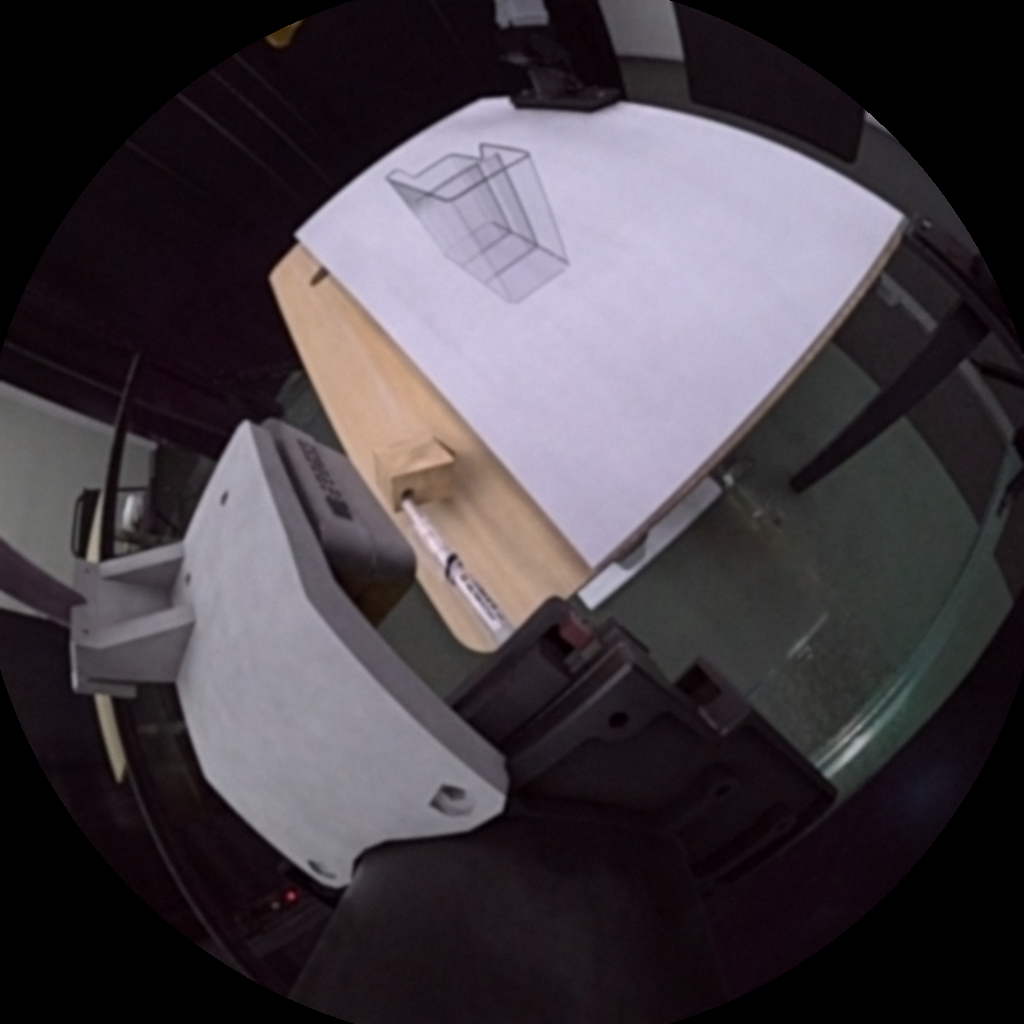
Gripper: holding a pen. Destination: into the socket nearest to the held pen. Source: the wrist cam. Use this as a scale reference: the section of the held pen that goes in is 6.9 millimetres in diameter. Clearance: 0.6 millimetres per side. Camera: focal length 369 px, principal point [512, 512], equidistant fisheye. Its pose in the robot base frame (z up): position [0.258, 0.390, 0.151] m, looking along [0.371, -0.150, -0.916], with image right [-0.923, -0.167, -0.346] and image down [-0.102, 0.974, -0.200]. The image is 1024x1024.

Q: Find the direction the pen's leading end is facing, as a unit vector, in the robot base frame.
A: [0.81, -0.55, -0.20]
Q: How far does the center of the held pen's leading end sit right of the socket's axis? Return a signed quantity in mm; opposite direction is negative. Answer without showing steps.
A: -3.5
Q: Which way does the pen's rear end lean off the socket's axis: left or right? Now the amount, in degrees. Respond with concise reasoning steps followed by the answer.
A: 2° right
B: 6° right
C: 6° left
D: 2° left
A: Leading end at [405, 501]
50 mm back along its center line: [447, 560]
If it were straight, that would be at [444, 561]
The difference has a component of 2.9 px right
At about 2.09 px/mm, that's 2.9 / 2.09 = 1.4 mm
Its rear end leans asin(1.4 / 50) = 2° that way, so its leading end points left
Answer: A
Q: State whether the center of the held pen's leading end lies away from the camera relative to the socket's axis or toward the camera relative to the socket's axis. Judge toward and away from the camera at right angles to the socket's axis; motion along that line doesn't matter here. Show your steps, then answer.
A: Leading end at [405, 501], socket at [408, 494]
Gap along the axis ≈ 1.1 mm
Pushed straight in, it lands at [404, 500]
Its miss has a component of 2.9 px away from the camera
Scale that way ≈ 1.31 px/mm
Offset = 2.9 / 1.31 = 2.2 mm
Answer: Away
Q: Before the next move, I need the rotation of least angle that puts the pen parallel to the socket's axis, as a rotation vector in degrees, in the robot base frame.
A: [1, 1, -1]
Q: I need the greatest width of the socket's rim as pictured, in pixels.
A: 15 px
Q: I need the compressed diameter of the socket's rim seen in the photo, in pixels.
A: 11 px
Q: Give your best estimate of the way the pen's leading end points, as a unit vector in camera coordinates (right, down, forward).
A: [-0.59, -0.58, 0.57]
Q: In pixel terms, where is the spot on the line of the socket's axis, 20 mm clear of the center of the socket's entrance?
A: [422, 515]
